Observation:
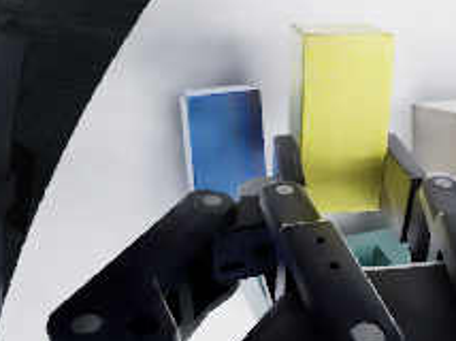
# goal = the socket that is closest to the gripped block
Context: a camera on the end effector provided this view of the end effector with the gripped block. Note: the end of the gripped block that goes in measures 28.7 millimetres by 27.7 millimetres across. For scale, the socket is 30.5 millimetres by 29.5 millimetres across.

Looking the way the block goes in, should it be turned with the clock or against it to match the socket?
Against it
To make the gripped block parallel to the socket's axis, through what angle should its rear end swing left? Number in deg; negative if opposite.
0
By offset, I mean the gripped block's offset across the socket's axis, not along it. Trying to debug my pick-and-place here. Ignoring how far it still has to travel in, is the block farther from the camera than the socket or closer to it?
Closer
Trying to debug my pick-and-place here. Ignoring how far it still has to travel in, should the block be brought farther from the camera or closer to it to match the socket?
Farther
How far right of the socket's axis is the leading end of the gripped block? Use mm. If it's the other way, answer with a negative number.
-13.0
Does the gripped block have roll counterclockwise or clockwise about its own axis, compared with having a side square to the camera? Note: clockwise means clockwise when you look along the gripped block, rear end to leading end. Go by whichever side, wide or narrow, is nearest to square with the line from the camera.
Counterclockwise
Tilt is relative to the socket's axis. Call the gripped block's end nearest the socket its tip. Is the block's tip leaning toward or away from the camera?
It's leaning toward the camera.
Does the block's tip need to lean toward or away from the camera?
It needs to lean away from the camera.
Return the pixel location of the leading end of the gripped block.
(331, 195)
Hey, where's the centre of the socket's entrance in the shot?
(358, 270)
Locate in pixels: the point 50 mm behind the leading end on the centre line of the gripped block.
(337, 56)
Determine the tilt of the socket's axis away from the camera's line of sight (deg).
52 degrees
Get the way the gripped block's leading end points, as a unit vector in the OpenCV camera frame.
[0.01, 0.96, 0.30]
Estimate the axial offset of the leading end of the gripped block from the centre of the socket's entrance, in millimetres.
36.2 mm
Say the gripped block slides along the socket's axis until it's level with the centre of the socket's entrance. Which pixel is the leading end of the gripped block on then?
(325, 274)
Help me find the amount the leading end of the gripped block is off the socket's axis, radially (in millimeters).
13.6 mm
